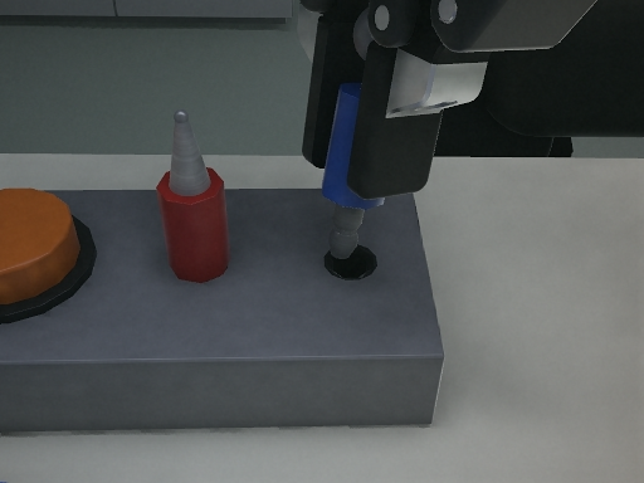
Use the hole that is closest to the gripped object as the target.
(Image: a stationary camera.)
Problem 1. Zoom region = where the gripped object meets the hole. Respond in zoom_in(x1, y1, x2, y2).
zoom_in(250, 180, 420, 350)
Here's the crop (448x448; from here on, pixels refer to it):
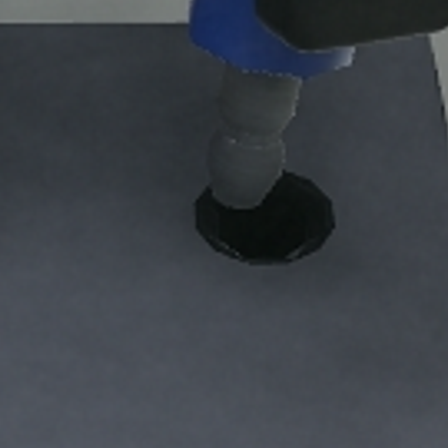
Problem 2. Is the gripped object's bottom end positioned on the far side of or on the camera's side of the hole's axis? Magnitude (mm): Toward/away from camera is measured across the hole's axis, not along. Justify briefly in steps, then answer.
Lower end at (236, 199), hole at (264, 215)
Gap along the axis ≈ 6.7 mm
Pushed straight in, it lands at (234, 245)
Its miss has a component of 31.9 px towards the camera
Scale that way ≈ 6.48 px/mm
Offset = 31.9 / 6.48 = 4.9 mm
Answer: Camera's side, 4.9 mm
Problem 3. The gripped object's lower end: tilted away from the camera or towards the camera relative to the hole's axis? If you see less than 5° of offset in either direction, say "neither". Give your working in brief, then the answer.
Lower end at (236, 199)
10 mm back along its center line: (253, 113)
If it were straight, that would be at (239, 125)
The difference has a component of 16.6 px away from the camera
At about 6.45 px/mm, that's 16.6 / 6.45 = 2.6 mm
Its top leans asin(2.6 / 10) = 15° that way, so its lower end points towards the camera
Answer: Towards
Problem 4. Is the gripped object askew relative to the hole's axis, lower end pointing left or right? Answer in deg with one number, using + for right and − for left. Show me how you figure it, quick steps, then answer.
Lower end at (236, 199)
10 mm back along its center line: (253, 113)
If it were straight, that would be at (239, 125)
The difference has a component of 13.9 px right
At about 9.94 px/mm, that's 13.9 / 9.94 = 1.4 mm
Its top leans asin(1.4 / 10) = 8° that way, so its lower end points left
Answer: -8
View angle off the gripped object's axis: 63°
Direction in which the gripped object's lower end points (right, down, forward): [-0.17, 0.88, 0.45]
